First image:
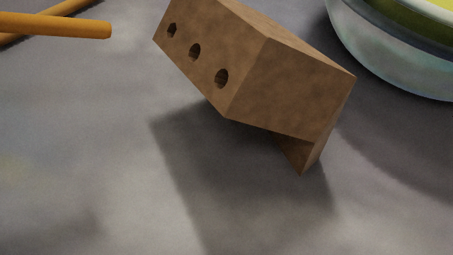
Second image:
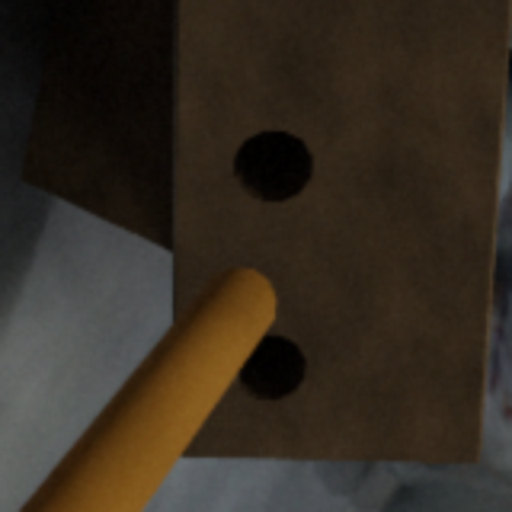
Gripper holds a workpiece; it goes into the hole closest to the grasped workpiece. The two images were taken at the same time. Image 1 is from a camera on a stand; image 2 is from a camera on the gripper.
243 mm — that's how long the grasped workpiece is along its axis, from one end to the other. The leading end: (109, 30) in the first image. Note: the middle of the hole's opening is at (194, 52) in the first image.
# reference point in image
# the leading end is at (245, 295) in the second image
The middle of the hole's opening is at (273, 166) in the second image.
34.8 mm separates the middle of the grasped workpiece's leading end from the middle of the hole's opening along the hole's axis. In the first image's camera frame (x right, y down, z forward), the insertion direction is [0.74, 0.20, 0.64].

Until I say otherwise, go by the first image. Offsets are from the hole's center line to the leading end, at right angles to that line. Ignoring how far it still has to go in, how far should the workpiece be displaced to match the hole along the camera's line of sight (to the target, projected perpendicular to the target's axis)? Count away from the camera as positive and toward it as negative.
-3 mm
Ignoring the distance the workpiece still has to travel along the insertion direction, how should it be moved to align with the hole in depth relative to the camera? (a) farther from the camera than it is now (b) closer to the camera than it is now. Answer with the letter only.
b
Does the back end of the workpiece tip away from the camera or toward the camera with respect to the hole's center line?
away
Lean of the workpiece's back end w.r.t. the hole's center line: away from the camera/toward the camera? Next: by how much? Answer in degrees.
9° away
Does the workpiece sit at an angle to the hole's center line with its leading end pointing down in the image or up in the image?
up
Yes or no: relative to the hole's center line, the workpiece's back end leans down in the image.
yes
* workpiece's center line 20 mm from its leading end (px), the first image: (51, 25)
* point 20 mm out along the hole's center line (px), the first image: (152, 36)
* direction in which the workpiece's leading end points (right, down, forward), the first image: [0.88, -0.02, 0.47]
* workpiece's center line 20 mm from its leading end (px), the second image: (177, 385)
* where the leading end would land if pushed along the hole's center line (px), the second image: (234, 142)
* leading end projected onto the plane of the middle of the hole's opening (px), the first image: (187, 58)
